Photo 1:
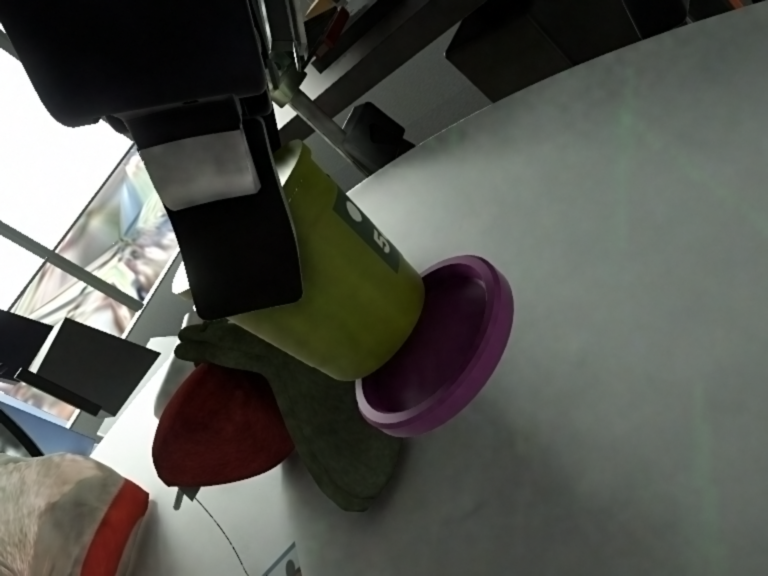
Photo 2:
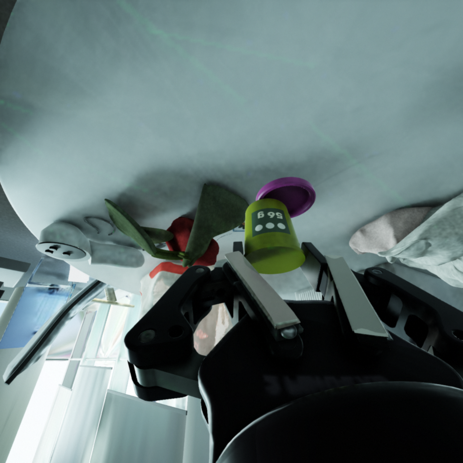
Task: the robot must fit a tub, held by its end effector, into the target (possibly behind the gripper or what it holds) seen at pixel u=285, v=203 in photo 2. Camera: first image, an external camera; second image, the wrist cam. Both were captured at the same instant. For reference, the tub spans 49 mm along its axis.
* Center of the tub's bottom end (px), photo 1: x=376, y=325
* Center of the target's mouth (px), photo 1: x=419, y=334
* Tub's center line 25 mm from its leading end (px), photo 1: x=310, y=271
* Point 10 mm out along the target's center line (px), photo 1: x=391, y=314
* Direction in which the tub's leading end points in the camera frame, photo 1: [0.68, 0.59, 0.43]
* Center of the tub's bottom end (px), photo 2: x=265, y=212
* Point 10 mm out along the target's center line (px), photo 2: x=287, y=212
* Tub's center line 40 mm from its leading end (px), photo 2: x=269, y=251
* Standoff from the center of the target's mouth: 2.4 mm
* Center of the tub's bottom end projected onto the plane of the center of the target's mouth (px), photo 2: x=265, y=210
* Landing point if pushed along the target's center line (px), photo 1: x=382, y=329
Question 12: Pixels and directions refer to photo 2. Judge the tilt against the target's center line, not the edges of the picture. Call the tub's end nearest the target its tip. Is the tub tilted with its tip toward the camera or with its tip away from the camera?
It's tilted 3° with its tip away from the camera.
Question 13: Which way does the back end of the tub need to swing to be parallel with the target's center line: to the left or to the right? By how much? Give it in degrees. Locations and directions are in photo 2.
0 deg
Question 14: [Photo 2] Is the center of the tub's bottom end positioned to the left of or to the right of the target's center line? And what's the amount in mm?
Left, 17.7 mm
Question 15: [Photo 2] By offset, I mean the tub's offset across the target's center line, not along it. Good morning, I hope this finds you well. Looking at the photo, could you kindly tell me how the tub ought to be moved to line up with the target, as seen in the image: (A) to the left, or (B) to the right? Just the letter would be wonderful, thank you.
B
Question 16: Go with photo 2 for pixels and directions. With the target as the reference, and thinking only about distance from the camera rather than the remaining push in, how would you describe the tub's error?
Further from the camera than the target
